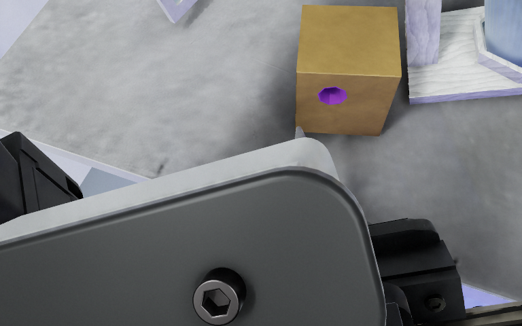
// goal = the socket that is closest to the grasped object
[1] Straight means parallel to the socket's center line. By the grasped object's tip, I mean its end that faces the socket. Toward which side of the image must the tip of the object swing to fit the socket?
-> Right
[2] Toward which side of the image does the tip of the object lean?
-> Left
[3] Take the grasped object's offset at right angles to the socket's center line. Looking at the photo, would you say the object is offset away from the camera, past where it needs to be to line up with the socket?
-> No
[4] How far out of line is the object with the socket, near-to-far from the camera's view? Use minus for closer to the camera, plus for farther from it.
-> -6 mm
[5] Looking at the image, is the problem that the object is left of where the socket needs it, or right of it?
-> It's left of it.
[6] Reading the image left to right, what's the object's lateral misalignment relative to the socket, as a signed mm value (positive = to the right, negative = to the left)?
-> -19 mm
